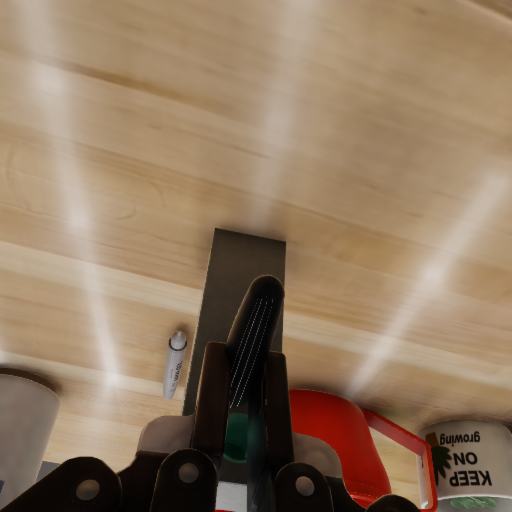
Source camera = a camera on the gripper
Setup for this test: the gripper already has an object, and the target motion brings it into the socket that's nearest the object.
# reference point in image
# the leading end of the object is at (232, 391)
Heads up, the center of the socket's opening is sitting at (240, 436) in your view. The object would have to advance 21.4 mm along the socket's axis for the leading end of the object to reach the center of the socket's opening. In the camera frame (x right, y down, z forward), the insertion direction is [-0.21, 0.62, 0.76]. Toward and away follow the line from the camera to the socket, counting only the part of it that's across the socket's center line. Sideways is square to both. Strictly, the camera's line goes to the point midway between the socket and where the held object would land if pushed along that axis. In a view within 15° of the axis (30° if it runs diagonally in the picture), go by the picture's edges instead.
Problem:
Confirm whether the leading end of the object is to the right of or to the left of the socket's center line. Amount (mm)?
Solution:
8.6 mm left
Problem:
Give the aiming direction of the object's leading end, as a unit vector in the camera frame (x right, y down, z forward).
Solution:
[-0.21, 0.72, 0.67]
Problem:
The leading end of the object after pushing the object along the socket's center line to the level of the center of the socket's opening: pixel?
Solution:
(222, 415)
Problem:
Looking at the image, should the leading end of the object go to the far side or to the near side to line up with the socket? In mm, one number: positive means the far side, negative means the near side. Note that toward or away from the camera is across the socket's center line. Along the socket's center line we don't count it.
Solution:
-3.2
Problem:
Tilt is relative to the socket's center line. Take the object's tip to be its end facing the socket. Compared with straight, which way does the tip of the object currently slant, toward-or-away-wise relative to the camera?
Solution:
Toward the camera
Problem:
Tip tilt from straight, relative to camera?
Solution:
7° toward the camera.
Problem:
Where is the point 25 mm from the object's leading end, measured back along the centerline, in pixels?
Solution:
(249, 343)
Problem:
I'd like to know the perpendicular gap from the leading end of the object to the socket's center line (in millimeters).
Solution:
9.2
